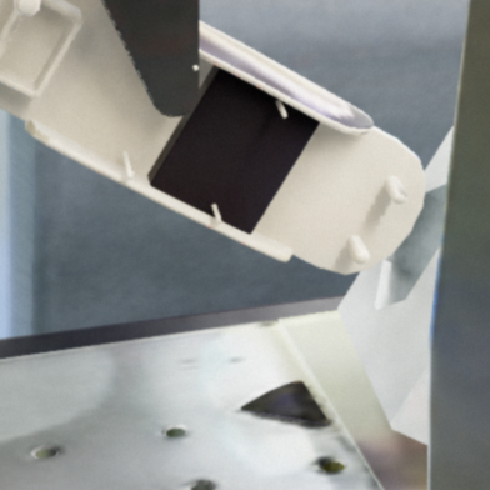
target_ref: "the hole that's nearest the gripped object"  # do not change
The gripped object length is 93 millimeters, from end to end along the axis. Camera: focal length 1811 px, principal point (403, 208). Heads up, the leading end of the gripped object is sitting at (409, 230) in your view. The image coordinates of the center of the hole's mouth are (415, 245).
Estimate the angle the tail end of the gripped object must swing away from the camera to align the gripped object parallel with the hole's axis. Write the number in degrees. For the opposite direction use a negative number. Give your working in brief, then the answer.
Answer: If it were straight, the gripped object would be seen about 67° from end-on
It's seen about 67° from end-on
Its tail end leans 67 - 67 = 0°
Answer: 0

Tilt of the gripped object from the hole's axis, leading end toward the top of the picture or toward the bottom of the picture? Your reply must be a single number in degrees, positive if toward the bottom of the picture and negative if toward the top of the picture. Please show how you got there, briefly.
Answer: Leading end at (409, 230)
50 mm back along its center line: (178, 111)
If it were straight, that would be at (178, 112)
The difference has a component of 1.7 px toward the top of the picture
At about 5.64 px/mm, that's 1.7 / 5.64 = 0.3 mm
Its tail end leans asin(0.3 / 50) = 0° that way
Answer: 0

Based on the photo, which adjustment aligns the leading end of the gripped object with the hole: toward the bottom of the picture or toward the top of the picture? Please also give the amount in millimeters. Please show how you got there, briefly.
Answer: Leading end at (409, 230), hole at (415, 245)
Gap along the axis ≈ 2.5 mm
Pushed straight in, it lands at (420, 236)
Its miss has a component of 10.2 px toward the top of the picture
Scale that way ≈ 5.3 px/mm
Offset = 10.2 / 5.3 = 1.9 mm
Answer: 1.9 mm down
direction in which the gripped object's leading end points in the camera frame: [0.82, 0.43, 0.38]
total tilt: 0 deg
